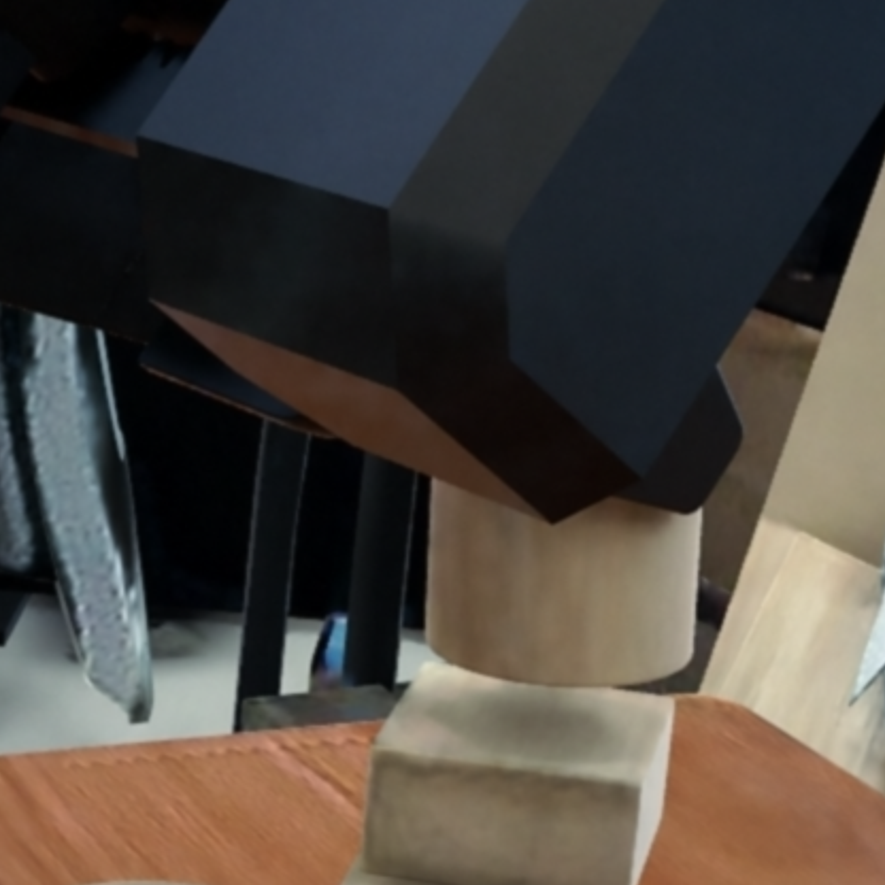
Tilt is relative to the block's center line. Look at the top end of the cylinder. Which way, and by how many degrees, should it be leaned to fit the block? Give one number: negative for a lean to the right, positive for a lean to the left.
-2°
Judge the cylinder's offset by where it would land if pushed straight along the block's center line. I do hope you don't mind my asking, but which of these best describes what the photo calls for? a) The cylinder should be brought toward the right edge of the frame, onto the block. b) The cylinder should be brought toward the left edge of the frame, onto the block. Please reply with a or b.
b
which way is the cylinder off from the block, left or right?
right
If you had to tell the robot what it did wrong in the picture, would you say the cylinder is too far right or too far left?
I'd say it's too far right.
